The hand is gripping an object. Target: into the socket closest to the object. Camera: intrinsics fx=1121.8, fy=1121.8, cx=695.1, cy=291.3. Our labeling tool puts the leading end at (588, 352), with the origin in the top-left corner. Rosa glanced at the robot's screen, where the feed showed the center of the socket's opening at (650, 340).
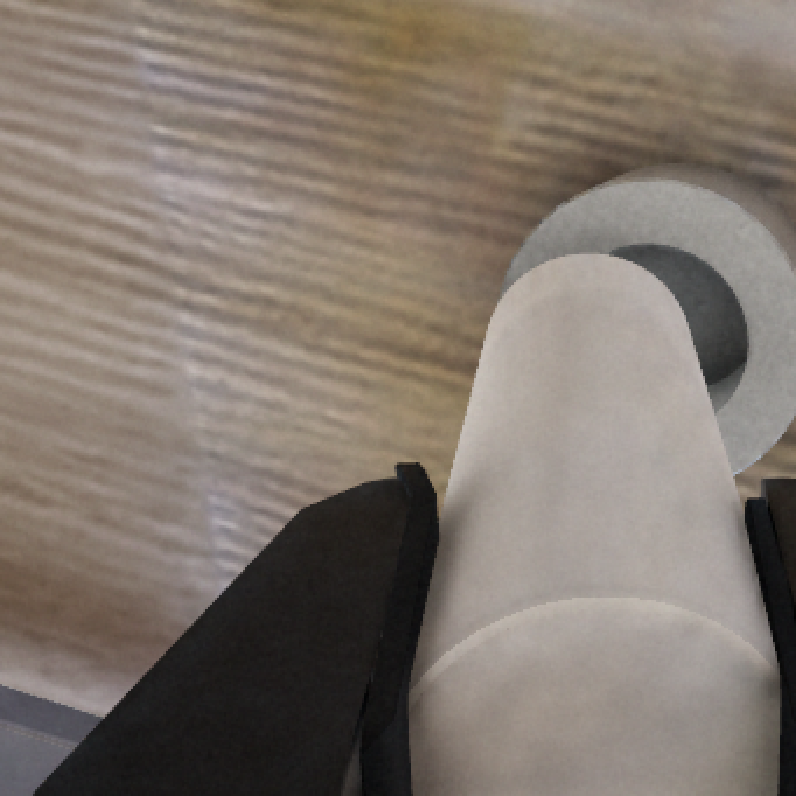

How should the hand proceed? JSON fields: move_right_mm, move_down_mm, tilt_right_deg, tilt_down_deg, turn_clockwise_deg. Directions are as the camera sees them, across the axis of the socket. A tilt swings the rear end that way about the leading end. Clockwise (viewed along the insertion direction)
{"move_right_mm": 5.5, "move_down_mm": 2.6, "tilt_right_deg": -14, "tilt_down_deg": -5, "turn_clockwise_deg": 0}
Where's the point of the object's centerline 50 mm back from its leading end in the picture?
(590, 511)
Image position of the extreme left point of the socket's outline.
(555, 337)
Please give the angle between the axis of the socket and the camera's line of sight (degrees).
18°
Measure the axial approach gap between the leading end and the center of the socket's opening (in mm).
19 mm
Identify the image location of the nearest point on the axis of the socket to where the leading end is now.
(625, 371)
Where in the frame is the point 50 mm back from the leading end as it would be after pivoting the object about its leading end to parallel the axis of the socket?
(470, 473)
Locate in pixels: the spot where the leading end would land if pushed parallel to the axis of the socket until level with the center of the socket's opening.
(617, 324)
